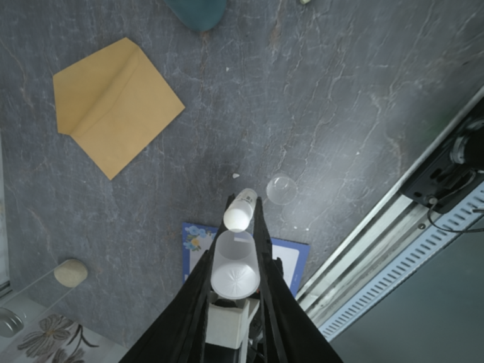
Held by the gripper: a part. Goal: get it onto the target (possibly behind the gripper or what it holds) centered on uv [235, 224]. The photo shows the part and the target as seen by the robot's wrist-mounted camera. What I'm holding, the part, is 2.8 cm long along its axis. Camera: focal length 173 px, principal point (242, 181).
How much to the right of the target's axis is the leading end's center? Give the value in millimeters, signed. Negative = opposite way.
4.4
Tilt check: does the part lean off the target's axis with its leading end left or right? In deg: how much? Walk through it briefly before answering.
Leading end at (235, 245)
20 mm back along its center line: (235, 269)
If it were straight, that would be at (228, 269)
The difference has a component of 7.0 px right
At about 1.84 px/mm, that's 7.0 / 1.84 = 3.8 mm
Its back end leans asin(3.8 / 20) = 11° that way, so its leading end points left
Answer: left, 11°
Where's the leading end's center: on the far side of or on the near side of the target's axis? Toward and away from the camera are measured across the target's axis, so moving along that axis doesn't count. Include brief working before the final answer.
Leading end at (235, 245), target at (235, 224)
Gap along the axis ≈ 33.1 mm
Pushed straight on, it lands at (243, 219)
Its miss has a component of 7.4 px to the near side
Scale that way ≈ 1.02 px/mm
Offset = 7.4 / 1.02 = 7.3 mm
Answer: near side
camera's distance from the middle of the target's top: 15.2 cm
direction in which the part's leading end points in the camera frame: [-0.04, -0.32, 0.95]
